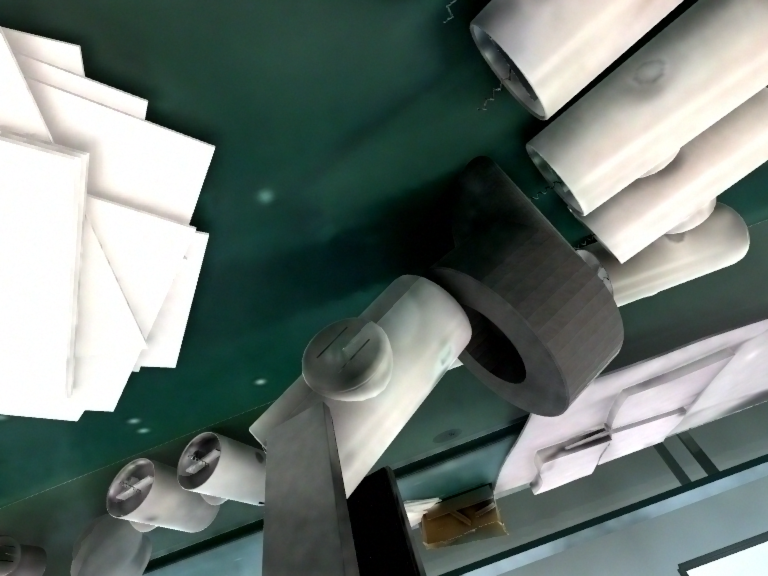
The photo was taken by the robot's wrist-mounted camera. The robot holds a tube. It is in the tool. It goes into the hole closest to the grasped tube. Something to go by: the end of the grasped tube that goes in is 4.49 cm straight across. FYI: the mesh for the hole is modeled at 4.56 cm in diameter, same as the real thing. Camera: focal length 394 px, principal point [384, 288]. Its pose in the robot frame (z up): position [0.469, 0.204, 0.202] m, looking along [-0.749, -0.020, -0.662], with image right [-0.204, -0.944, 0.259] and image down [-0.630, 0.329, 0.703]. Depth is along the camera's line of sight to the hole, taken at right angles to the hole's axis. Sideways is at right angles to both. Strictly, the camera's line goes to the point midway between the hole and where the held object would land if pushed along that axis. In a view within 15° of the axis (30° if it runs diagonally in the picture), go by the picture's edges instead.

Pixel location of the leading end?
[433, 308]
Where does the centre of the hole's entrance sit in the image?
[483, 343]
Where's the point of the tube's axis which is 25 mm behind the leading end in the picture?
[400, 345]
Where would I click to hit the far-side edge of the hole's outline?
[468, 352]
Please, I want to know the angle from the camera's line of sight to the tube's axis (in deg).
63
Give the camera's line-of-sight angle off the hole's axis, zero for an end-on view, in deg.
68
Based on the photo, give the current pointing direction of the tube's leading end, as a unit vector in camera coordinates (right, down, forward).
[0.64, -0.65, 0.42]
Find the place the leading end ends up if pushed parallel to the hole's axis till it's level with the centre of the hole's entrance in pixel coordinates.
[440, 302]
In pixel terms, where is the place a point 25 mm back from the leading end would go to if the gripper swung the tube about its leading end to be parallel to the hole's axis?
[394, 341]
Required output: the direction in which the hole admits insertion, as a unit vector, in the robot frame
[0.00, -0.91, -0.41]
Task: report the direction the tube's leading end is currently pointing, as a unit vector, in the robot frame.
[-0.04, -0.82, -0.57]
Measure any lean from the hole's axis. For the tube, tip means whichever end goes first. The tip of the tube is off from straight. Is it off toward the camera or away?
away
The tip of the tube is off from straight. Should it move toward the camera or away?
toward
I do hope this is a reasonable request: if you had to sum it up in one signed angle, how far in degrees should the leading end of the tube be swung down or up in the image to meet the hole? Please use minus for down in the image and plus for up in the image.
-8°
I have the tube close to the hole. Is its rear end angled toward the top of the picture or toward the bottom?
Bottom
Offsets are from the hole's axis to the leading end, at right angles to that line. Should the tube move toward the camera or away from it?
toward
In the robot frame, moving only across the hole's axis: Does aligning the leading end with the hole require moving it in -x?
yes
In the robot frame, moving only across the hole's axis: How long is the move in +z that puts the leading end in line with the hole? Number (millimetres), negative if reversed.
24
